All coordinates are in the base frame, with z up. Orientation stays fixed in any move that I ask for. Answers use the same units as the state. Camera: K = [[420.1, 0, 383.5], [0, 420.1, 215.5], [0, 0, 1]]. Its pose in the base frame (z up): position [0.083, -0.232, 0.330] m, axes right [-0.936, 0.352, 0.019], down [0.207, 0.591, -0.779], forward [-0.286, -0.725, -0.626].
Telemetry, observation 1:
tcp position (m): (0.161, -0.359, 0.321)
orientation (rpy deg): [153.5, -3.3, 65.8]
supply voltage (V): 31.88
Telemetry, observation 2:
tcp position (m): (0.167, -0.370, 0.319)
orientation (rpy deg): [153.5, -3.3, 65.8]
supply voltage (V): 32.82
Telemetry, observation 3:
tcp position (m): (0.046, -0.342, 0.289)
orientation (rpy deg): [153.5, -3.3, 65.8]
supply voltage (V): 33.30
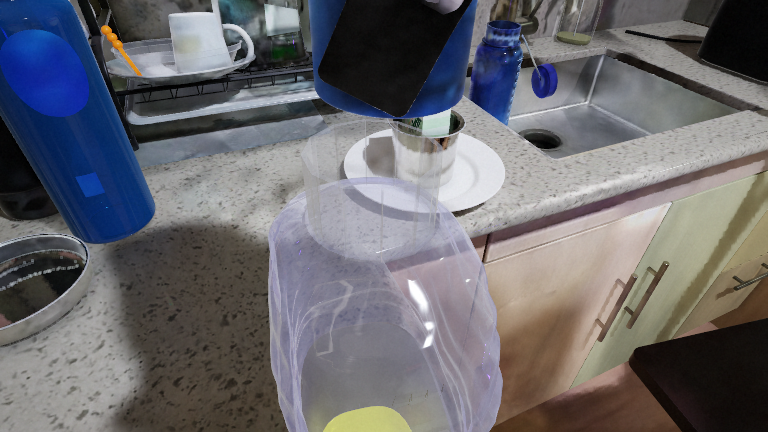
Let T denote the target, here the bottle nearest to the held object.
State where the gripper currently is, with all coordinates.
(0.046, -0.342, 0.289)

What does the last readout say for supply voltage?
33.30 V

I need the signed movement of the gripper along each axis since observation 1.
(-0.115, 0.017, -0.032)
